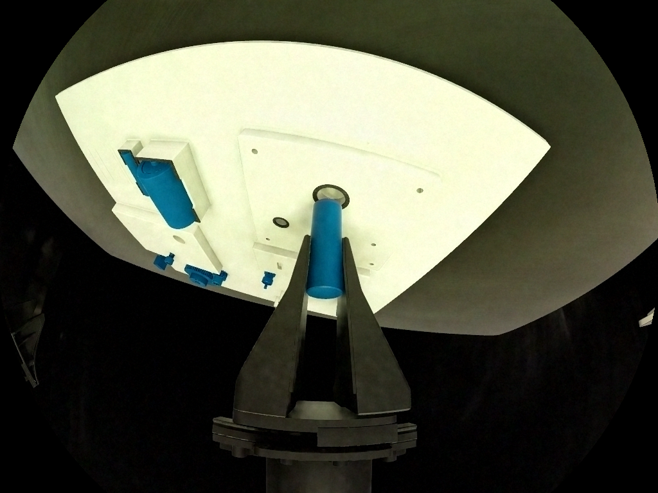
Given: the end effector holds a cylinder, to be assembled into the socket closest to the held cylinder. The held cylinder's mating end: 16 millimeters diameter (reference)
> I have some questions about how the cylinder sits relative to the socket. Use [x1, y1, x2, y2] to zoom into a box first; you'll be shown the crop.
[210, 150, 400, 340]
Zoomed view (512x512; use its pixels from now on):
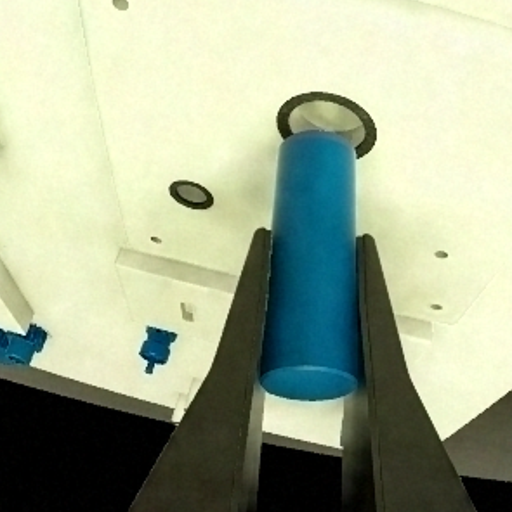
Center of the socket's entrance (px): [326, 129]
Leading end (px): [316, 154]
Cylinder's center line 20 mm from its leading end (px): [314, 236]
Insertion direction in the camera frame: [0.19, -0.84, 0.51]
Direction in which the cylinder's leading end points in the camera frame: [0.02, -0.85, 0.52]
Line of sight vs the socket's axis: 47°
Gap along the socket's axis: 10.7 mm
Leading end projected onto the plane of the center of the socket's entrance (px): [326, 118]

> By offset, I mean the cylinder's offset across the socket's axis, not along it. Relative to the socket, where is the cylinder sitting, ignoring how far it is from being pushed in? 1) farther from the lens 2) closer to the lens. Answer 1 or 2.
2

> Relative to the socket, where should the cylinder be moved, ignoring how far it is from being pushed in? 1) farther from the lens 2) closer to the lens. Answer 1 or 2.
1

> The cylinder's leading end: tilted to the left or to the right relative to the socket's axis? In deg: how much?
10° left

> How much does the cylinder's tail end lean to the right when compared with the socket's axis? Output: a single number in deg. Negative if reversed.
+10
